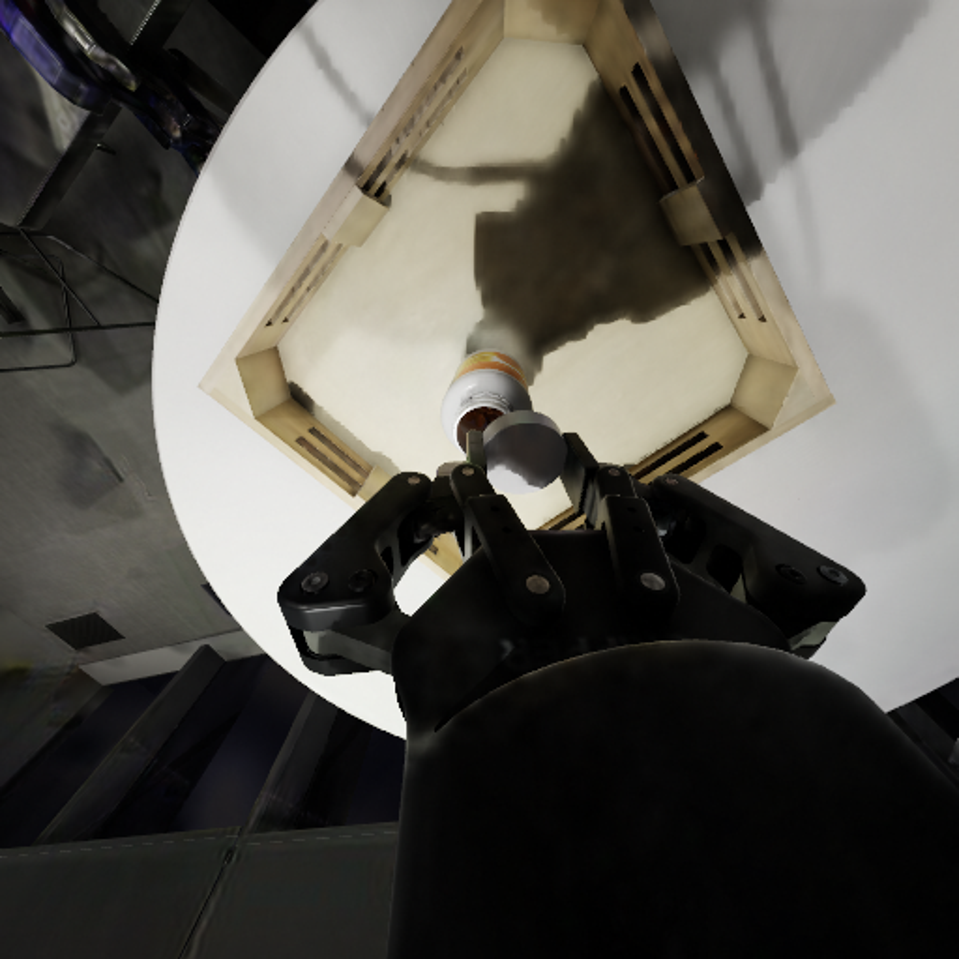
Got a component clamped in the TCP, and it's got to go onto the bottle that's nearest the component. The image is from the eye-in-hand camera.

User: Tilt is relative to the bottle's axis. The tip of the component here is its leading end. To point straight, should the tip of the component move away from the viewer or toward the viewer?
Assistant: away
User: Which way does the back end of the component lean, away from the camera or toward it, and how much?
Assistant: Away from the camera, 8.6 degrees.
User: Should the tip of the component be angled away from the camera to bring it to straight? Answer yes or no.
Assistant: yes
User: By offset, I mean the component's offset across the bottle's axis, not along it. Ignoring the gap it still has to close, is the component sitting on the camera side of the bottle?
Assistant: Yes
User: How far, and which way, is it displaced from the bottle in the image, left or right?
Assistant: 18.1 mm right
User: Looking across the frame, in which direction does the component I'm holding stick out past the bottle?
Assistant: To the right.
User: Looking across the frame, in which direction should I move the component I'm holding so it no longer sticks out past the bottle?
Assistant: To the left.
